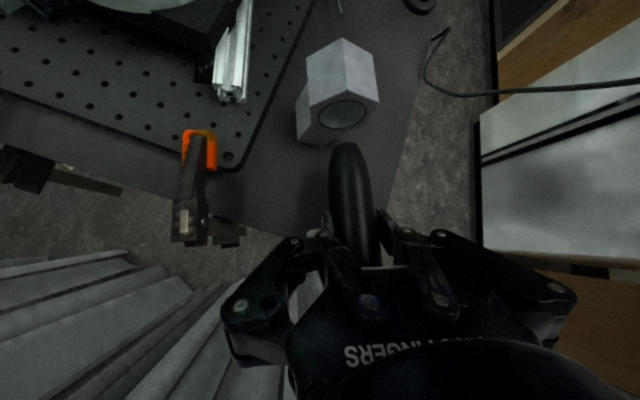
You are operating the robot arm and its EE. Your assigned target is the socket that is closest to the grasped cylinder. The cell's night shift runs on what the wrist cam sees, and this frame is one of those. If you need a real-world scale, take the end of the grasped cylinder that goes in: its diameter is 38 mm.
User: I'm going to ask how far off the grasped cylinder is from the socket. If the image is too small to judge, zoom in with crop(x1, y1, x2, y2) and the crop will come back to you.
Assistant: crop(230, 40, 470, 280)
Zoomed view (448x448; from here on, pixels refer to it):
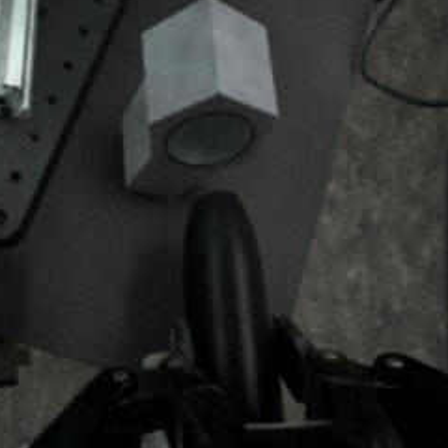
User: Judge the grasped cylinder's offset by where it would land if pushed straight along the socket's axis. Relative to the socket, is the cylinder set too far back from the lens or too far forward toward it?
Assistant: Too far back from the lens, 15.2 mm.
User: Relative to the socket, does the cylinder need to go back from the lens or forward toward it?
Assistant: Forward toward the lens, 15.2 mm.
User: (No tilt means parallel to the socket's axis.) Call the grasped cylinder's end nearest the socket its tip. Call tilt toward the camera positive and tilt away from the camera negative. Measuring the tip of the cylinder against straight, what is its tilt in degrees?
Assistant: -5.8°
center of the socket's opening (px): [209, 142]
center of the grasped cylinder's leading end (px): [215, 202]
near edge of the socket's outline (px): [206, 116]
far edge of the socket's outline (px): [211, 163]
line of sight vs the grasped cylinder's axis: 60.4°
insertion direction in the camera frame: [-0.08, -0.98, 0.17]
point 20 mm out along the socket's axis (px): [213, 181]
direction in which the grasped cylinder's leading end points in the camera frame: [-0.06, -0.96, 0.27]
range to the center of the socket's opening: 19.0 cm
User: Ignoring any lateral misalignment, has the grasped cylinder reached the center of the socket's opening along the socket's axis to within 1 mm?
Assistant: no
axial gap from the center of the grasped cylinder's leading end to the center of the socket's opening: 23.4 mm
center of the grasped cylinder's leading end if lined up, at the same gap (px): [213, 188]
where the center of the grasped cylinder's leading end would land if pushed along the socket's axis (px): [210, 159]
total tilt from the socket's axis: 5.8°
